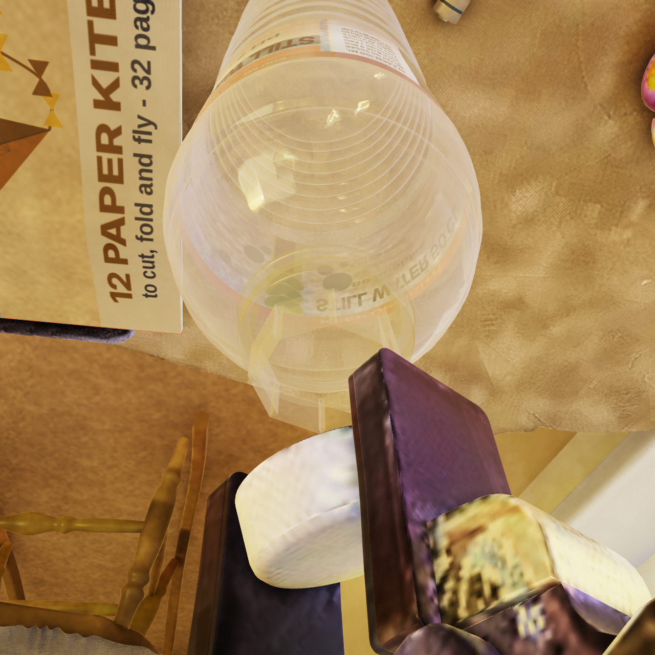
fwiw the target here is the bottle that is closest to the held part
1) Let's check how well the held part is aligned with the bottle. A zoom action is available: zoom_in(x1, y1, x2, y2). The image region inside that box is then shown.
zoom_in(160, 200, 550, 590)
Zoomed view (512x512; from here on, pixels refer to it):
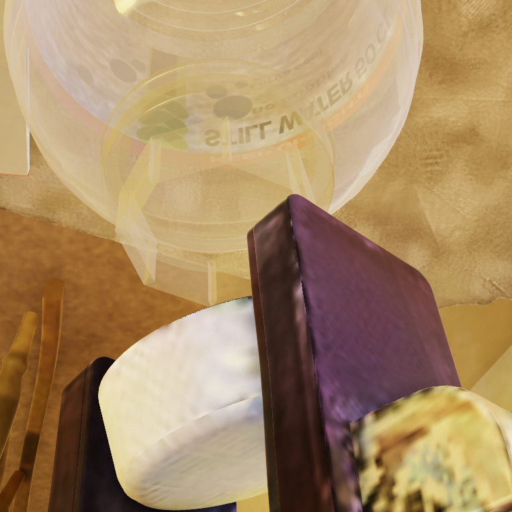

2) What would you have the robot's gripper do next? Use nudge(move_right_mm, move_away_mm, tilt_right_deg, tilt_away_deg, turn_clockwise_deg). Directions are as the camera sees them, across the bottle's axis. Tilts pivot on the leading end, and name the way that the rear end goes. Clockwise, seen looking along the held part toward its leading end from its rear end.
nudge(-0.6, -7.9, -15, -15, 0)
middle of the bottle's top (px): (219, 236)
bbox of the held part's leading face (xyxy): [97, 289, 353, 424]
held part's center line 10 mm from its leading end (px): (256, 450)
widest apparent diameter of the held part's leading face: 267 px
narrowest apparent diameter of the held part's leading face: 110 px
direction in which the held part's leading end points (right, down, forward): [-0.28, -0.76, 0.59]
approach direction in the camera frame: [-0.02, -0.61, 0.79]
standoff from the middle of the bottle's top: 12 mm
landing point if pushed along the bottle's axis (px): (226, 284)
